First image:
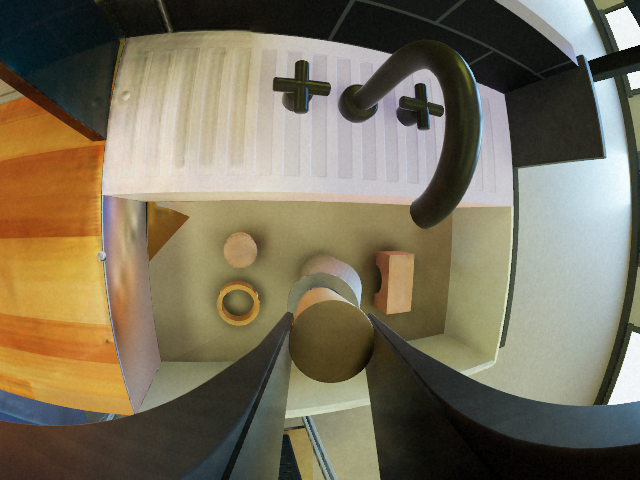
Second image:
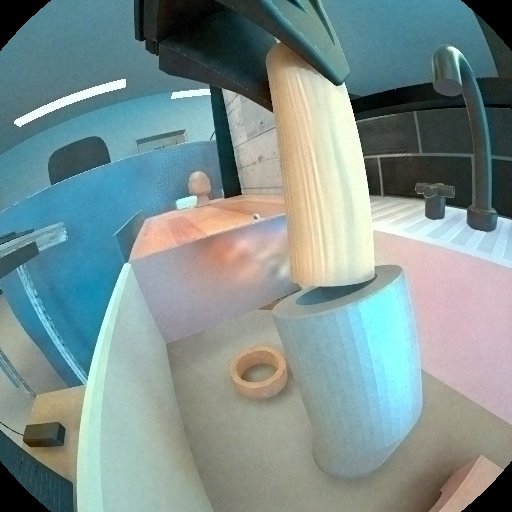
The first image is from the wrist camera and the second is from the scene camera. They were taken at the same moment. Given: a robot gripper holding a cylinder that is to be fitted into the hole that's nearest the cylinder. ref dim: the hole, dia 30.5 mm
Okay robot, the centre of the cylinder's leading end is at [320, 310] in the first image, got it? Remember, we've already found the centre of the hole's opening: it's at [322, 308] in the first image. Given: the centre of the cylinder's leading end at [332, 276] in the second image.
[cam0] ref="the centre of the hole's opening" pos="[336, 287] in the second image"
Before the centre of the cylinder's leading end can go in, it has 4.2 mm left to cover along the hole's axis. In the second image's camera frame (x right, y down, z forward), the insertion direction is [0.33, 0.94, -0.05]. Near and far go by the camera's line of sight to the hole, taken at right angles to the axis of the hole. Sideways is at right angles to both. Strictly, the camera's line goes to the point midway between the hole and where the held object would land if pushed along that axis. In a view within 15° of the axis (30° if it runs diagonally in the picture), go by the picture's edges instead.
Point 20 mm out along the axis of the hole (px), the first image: [317, 318]
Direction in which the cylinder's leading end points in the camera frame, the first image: [-0.04, 0.12, 0.99]
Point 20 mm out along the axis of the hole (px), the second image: [317, 233]
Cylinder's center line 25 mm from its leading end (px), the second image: [327, 204]
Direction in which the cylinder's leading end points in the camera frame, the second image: [0.09, 0.99, 0.08]
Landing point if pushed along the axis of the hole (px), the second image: [336, 287]
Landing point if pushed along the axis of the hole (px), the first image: [321, 308]

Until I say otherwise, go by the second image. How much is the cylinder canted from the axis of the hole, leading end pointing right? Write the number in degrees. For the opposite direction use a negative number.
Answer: -16

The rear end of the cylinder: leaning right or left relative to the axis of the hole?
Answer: Right

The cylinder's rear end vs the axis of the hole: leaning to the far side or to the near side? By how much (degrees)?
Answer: 3 degrees to the near side
